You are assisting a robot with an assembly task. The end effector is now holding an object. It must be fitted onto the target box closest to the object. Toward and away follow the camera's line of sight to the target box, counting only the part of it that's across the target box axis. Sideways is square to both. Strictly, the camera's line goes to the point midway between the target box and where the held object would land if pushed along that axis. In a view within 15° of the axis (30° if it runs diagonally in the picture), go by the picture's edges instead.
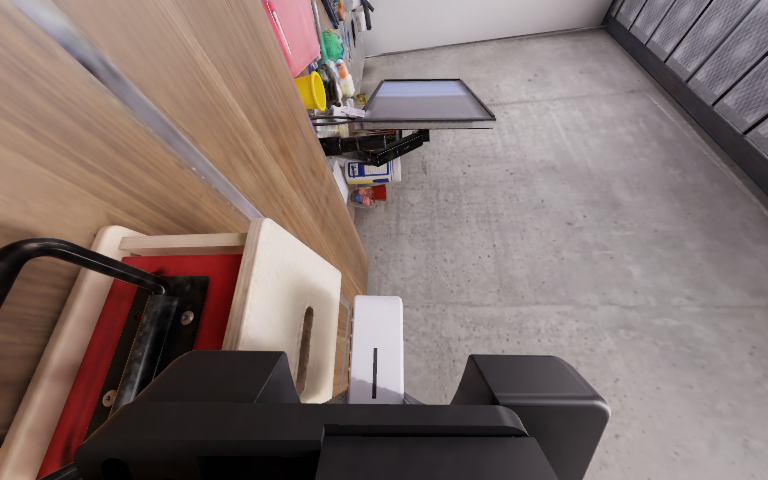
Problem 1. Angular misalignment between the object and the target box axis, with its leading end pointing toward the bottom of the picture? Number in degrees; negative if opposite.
1
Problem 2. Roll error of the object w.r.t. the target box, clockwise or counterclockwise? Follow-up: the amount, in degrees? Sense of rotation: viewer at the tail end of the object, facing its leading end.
clockwise, 1°
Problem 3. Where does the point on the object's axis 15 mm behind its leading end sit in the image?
(376, 361)
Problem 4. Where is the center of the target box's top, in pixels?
(305, 347)
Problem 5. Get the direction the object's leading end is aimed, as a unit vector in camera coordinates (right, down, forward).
[-1.00, -0.03, -0.03]
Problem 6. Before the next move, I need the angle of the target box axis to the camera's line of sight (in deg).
66°
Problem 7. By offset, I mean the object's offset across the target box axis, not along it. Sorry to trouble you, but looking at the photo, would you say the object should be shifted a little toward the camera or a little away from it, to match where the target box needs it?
away
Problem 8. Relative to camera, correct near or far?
Far
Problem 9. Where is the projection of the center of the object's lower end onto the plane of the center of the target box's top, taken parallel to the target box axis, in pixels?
(297, 359)
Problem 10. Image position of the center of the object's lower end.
(354, 361)
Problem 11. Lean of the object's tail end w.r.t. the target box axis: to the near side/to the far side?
far side
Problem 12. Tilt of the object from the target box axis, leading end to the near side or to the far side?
near side
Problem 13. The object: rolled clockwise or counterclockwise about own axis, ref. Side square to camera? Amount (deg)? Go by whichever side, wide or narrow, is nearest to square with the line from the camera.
counterclockwise, 6°
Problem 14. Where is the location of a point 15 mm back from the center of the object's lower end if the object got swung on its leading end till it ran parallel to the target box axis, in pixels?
(376, 362)
